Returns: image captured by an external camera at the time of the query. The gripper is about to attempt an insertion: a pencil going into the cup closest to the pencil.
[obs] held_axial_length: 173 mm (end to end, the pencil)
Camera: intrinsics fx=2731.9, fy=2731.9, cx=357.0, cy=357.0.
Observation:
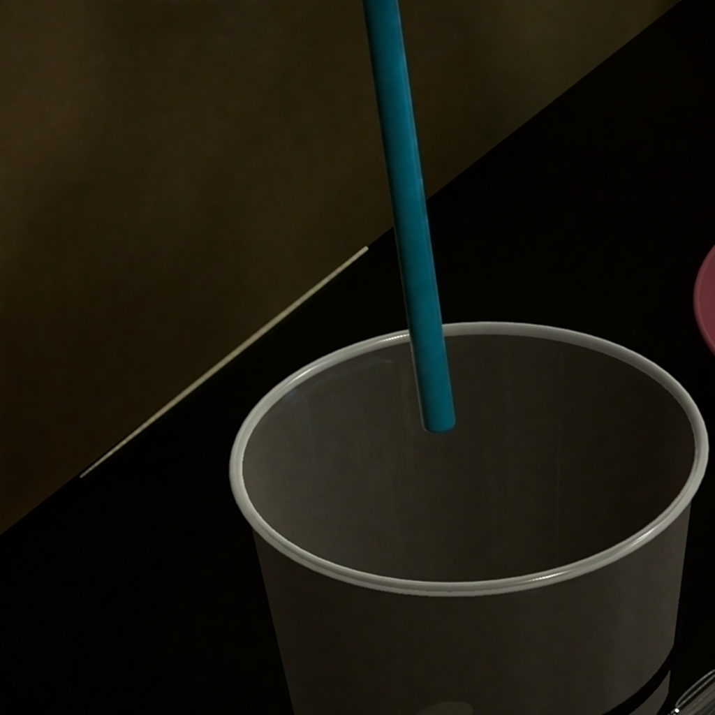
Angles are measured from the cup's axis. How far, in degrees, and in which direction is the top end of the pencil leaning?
4° to the left
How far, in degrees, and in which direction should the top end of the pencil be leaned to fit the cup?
4° to the right
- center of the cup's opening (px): (467, 444)
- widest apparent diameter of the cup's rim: 455 px
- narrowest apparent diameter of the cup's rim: 252 px
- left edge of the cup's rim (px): (238, 460)
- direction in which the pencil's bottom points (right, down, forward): [0.14, 0.89, 0.43]
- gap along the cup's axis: 5 mm
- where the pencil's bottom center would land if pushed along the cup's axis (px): (440, 448)
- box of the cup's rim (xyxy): [242, 326, 696, 580]
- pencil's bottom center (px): (439, 427)
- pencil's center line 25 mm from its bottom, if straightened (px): (431, 322)
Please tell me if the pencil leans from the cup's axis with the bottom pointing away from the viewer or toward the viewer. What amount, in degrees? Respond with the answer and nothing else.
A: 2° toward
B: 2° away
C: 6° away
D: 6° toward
D
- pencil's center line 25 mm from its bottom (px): (423, 317)
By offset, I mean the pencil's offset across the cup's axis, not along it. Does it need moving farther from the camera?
Yes.
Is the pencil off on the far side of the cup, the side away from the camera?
No
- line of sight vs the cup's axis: 57°
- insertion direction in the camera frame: [0.08, 0.85, 0.52]
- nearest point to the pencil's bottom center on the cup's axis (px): (466, 424)
